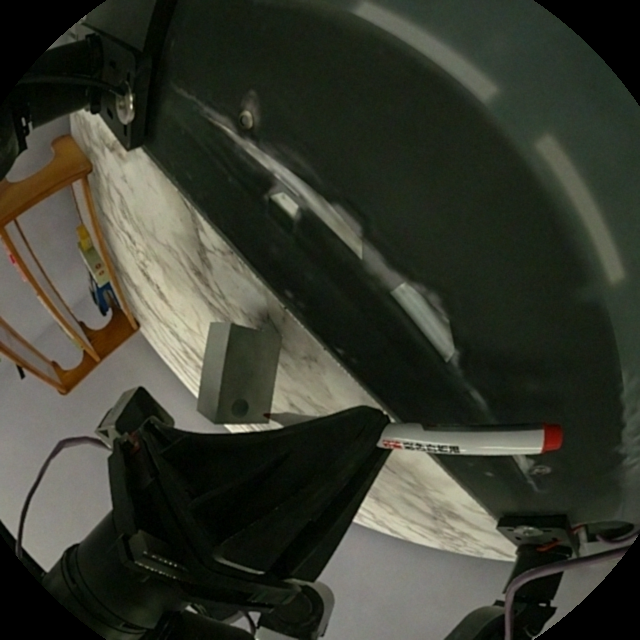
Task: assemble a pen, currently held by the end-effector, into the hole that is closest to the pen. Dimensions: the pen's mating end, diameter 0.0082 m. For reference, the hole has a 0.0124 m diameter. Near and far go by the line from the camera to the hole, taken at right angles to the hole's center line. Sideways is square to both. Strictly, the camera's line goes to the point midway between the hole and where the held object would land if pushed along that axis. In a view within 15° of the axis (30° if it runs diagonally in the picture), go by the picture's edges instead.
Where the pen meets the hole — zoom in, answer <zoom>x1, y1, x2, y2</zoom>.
<zoom>220, 380, 320, 480</zoom>
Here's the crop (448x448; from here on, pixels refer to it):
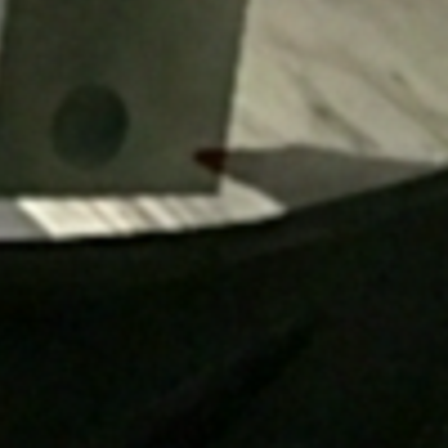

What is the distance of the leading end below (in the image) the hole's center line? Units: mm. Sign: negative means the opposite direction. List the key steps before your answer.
Leading end at (195, 155), hole at (90, 127)
Gap along the axis ≈ 22.9 mm
Pushed straight in, it lands at (99, 109)
Its miss has a component of 20.0 px toward the top of the picture
Scale that way ≈ 7.18 px/mm
Offset = 20.0 / 7.18 = 2.8 mm
Answer: -2.8

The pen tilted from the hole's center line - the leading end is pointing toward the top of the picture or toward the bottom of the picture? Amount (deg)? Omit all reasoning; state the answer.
9° down

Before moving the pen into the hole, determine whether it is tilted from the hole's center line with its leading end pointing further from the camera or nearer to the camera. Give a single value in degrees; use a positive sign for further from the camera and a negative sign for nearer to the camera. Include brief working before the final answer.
Leading end at (195, 155)
20 mm back along its center line: (321, 182)
If it were straight, that would be at (302, 203)
The difference has a component of 10.0 px further from the camera
At about 6.45 px/mm, that's 10.0 / 6.45 = 1.6 mm
Its rear end leans asin(1.6 / 20) = 5° that way, so its leading end points nearer to the camera
Answer: -5
